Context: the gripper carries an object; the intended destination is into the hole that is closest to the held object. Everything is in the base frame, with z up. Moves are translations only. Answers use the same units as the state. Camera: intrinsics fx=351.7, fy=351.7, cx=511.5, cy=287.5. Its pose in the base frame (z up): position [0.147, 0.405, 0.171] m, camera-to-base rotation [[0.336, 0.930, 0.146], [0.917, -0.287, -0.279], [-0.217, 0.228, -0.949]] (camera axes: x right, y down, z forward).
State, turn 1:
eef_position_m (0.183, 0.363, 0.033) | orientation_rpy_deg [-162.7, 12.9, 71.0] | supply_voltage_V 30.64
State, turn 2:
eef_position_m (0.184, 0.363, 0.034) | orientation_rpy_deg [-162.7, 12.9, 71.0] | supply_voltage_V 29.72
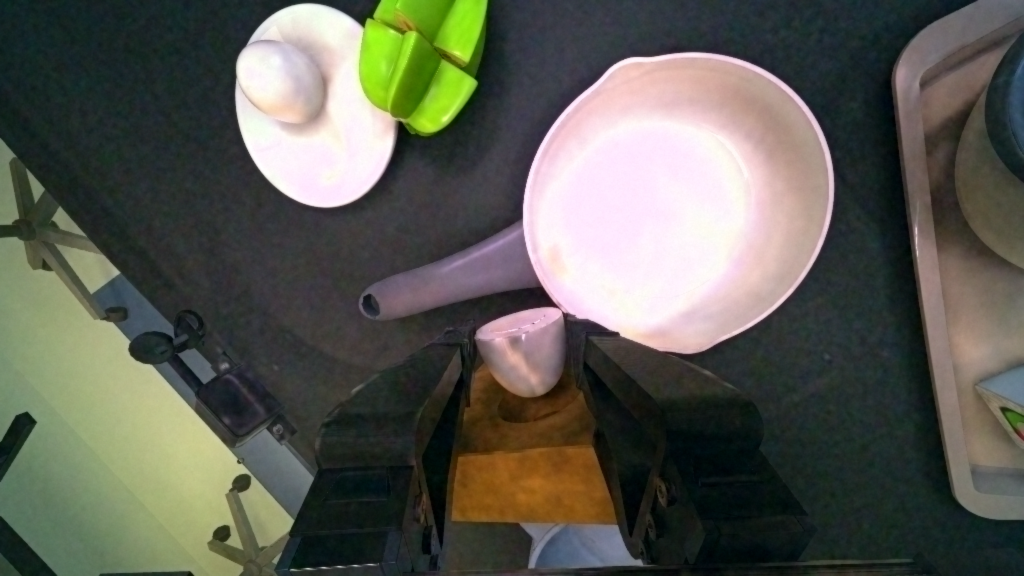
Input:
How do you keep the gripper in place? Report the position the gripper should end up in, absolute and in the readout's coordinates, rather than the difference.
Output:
(0.184, 0.363, 0.034)
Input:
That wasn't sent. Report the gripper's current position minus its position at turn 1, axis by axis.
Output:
(0.001, 0.000, 0.001)
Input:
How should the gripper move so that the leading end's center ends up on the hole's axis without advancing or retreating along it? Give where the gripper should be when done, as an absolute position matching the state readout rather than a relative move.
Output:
(0.184, 0.363, 0.033)
